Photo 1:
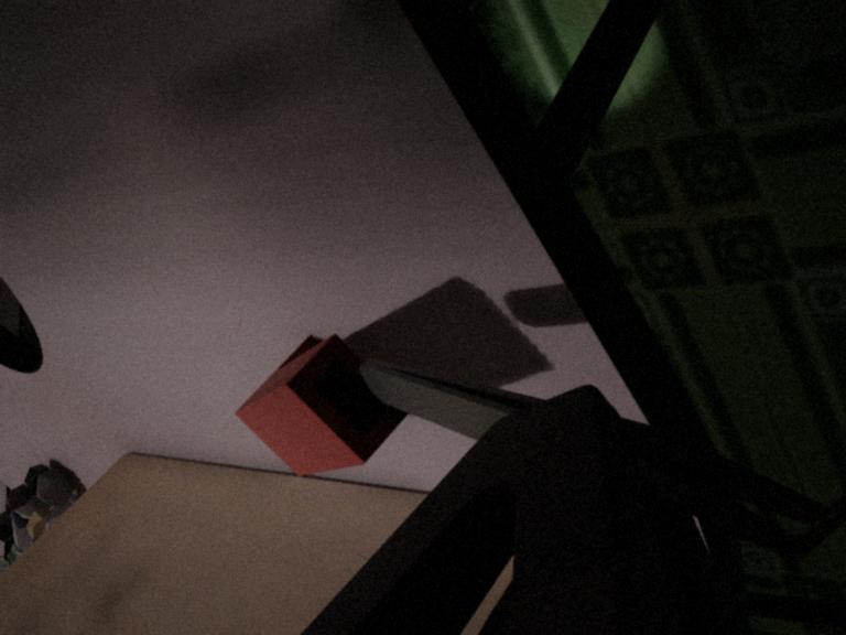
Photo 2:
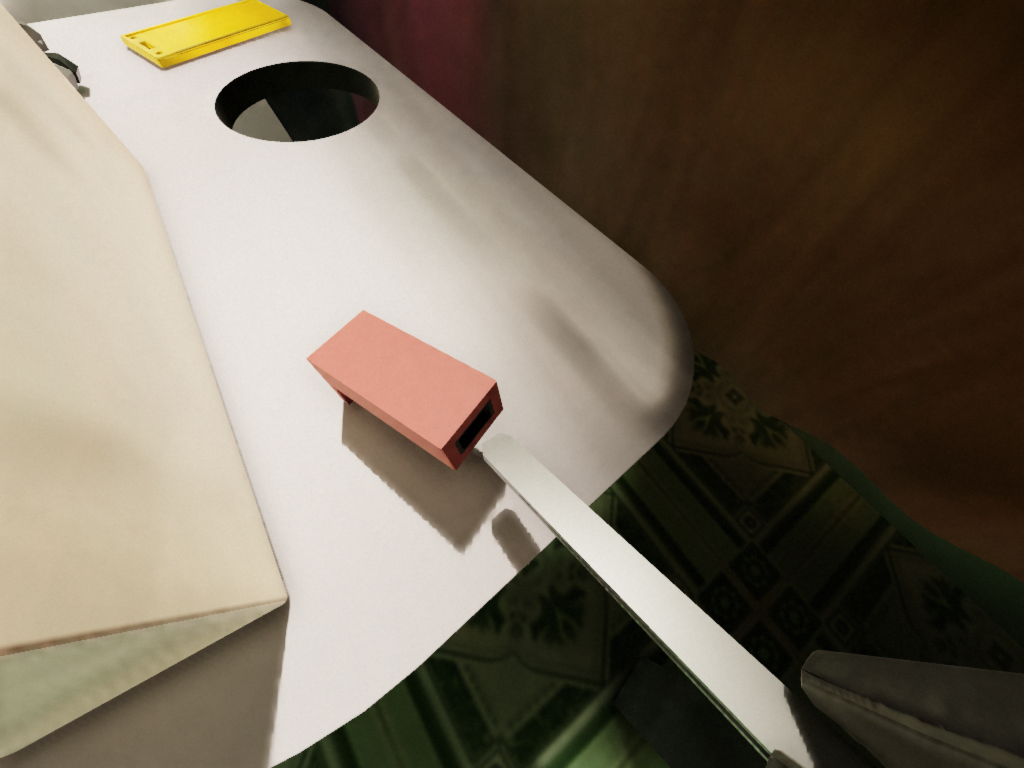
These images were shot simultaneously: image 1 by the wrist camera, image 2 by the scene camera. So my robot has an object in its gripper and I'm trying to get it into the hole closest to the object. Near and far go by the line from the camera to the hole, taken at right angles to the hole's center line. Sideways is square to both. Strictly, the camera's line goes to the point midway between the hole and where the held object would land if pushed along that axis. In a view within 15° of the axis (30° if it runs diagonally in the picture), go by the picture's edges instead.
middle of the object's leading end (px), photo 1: (370, 378)
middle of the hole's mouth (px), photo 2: (475, 427)

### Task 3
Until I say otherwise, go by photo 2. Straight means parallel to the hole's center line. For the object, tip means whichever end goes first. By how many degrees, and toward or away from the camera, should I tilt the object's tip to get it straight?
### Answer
12 degrees, toward the camera.

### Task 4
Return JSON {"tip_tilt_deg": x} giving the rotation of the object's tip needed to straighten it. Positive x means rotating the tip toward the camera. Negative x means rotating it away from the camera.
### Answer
{"tip_tilt_deg": 12}

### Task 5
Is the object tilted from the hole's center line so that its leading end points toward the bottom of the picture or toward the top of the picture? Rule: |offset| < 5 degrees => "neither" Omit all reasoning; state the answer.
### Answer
up

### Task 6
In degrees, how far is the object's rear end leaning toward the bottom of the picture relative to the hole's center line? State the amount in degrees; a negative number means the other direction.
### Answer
11
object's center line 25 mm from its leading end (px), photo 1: (434, 399)

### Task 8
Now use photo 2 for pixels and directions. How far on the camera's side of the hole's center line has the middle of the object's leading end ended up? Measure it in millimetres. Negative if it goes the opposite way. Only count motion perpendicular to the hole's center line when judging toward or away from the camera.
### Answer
-4.0

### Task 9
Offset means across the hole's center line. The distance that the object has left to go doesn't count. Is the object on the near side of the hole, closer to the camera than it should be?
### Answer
No
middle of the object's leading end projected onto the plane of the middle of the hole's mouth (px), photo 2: (479, 433)
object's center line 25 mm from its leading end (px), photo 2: (566, 516)
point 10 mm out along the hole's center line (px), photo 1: (368, 390)
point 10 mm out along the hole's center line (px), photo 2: (511, 448)
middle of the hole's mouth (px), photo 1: (350, 398)
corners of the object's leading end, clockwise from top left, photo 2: (478, 445), (500, 430), (501, 435), (480, 451)
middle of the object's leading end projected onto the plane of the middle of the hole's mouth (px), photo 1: (364, 380)

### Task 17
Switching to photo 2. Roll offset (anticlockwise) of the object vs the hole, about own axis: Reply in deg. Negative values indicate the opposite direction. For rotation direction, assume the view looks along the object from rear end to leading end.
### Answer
-9

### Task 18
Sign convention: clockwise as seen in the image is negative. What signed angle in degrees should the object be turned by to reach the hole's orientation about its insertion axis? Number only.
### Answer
9
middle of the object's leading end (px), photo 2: (490, 440)

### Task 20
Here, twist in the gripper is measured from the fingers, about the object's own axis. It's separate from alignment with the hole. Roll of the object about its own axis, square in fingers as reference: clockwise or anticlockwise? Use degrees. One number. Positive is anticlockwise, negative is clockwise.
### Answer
-11
